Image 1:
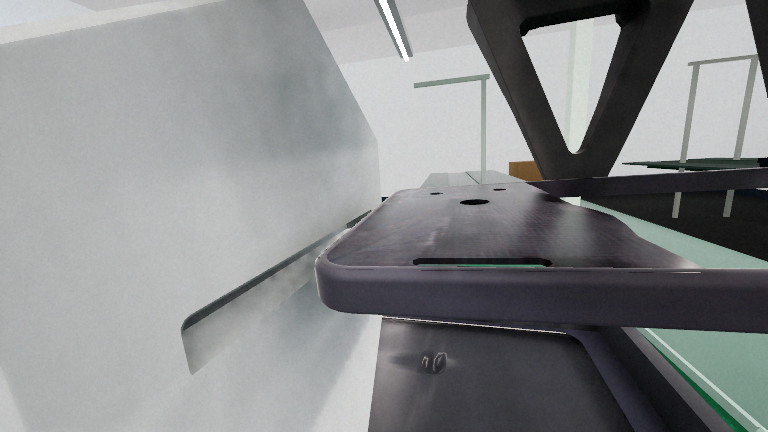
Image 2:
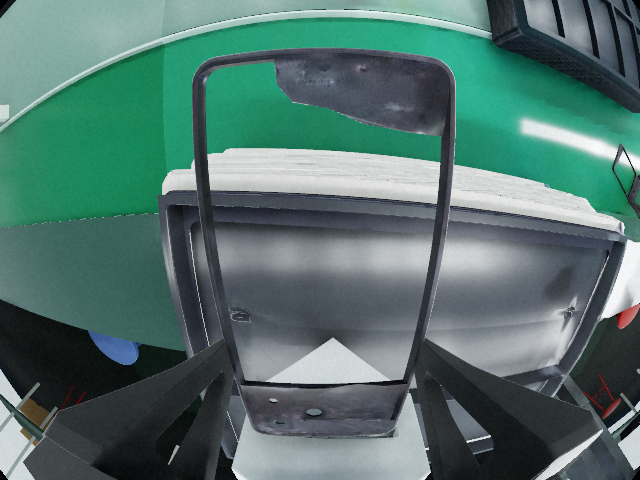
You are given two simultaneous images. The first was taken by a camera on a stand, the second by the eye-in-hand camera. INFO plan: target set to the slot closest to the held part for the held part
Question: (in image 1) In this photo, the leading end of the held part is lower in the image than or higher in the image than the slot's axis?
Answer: higher
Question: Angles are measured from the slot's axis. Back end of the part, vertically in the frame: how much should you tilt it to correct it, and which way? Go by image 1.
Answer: 2°, down
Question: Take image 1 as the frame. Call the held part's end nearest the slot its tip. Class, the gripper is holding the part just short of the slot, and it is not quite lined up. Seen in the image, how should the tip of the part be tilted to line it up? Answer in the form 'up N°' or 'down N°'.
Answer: up 2°
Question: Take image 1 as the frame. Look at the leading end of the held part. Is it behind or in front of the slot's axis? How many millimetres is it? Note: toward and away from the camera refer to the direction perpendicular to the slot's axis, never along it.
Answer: 4 mm behind
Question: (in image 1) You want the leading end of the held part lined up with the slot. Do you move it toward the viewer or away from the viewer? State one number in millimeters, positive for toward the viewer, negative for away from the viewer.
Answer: +4
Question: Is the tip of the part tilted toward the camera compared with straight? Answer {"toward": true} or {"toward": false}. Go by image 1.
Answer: {"toward": true}
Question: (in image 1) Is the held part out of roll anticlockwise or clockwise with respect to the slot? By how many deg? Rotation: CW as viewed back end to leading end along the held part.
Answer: 2° anticlockwise
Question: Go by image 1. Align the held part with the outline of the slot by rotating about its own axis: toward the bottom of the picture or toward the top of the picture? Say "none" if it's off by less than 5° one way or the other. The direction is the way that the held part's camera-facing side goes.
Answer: none
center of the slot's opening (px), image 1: [325, 251]
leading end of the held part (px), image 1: [370, 221]
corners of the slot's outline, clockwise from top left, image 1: [177, 321], [372, 208], [373, 228], [190, 376]
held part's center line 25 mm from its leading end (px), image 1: [466, 217]
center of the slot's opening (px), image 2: [333, 433]
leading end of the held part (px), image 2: [323, 433]
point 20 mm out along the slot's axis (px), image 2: [336, 416]
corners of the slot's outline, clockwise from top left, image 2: [268, 422], [397, 426], [399, 437], [265, 433]
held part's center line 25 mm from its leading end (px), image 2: [324, 410]
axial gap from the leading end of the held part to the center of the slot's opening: 11 mm
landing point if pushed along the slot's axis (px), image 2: [322, 442]
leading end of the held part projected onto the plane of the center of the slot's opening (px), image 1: [333, 221]
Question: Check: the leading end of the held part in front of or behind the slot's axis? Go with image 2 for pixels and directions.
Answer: in front
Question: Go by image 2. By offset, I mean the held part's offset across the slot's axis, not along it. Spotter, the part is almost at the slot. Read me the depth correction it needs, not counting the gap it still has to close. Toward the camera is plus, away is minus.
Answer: -7 mm
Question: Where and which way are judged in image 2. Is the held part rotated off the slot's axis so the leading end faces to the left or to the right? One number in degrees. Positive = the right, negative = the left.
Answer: +3
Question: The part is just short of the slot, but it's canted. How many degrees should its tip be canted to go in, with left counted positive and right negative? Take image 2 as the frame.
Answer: +3°
